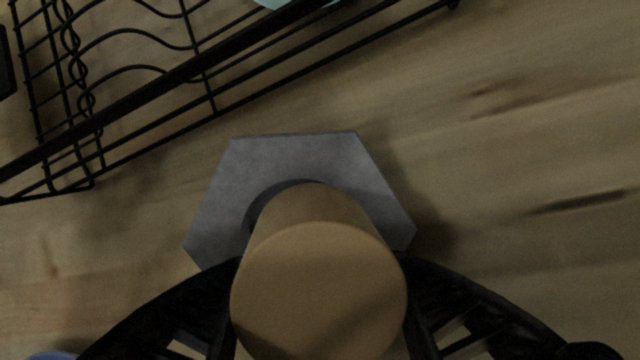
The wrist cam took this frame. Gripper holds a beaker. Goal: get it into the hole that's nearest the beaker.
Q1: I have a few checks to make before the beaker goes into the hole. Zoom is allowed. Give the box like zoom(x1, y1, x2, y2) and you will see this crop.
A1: zoom(200, 100, 460, 360)
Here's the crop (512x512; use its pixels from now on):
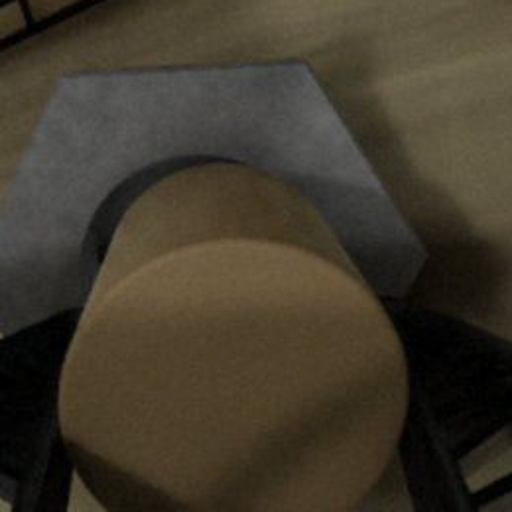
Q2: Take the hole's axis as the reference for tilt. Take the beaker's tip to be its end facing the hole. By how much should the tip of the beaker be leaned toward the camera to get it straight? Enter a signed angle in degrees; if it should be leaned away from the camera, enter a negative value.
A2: -2°
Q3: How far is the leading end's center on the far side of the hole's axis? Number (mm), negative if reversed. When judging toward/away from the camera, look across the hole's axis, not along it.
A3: -1
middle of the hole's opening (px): [198, 271]
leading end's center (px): [222, 272]
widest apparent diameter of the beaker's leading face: 227 px
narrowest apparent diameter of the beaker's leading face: 212 px
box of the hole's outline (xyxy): [79, 155, 315, 379]
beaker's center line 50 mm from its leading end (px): [234, 384]
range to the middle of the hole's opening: 16.0 cm
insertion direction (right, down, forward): [-0.04, -0.18, 0.98]
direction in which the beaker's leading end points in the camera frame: [-0.07, -0.20, 0.98]
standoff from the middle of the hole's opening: 3 mm
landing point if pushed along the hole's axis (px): [221, 268]
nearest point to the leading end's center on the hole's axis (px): [198, 275]
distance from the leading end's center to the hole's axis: 6 mm
